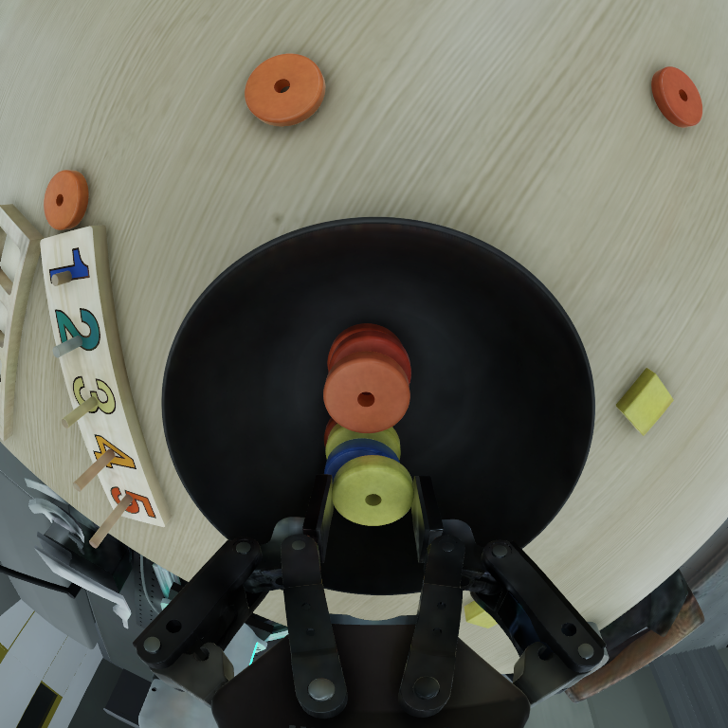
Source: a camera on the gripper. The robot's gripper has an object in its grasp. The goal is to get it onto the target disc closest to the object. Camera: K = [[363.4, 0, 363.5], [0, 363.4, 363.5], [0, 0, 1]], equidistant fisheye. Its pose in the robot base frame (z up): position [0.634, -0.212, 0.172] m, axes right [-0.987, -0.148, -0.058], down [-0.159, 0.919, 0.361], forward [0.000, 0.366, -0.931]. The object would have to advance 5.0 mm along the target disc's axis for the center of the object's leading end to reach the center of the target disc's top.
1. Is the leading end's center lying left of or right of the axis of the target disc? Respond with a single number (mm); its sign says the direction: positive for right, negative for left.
5.3
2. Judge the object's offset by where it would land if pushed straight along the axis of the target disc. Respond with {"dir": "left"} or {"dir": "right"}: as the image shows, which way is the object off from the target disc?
{"dir": "right"}
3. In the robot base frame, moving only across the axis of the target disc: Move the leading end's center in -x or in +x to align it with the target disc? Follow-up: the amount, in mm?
+x, 5.1 mm
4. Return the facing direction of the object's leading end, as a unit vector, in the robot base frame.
[0.03, 0.02, -1.00]
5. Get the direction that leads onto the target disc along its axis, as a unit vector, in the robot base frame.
[0.00, 0.00, -1.00]
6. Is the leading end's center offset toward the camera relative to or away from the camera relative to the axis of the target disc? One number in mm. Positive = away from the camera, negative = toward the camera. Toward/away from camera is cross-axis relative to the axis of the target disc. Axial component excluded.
-1.8
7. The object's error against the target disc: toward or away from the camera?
Toward
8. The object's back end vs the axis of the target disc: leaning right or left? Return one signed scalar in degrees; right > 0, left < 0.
2
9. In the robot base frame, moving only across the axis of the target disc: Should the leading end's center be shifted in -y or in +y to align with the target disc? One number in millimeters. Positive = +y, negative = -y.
2.3
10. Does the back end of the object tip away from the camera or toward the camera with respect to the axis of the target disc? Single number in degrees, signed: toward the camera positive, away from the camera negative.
1
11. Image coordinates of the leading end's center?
[373, 485]
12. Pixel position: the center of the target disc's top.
[362, 480]
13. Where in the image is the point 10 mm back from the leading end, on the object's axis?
[372, 499]
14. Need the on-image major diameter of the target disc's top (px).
77 px
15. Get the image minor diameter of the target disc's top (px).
58 px
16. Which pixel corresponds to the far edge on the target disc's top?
[360, 508]
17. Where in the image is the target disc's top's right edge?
[400, 483]
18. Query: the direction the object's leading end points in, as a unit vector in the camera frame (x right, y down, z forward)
[0.03, -0.35, 0.94]
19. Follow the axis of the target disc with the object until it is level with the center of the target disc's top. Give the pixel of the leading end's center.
[373, 478]
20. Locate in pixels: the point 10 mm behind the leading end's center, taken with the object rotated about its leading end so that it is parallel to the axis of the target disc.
[372, 499]
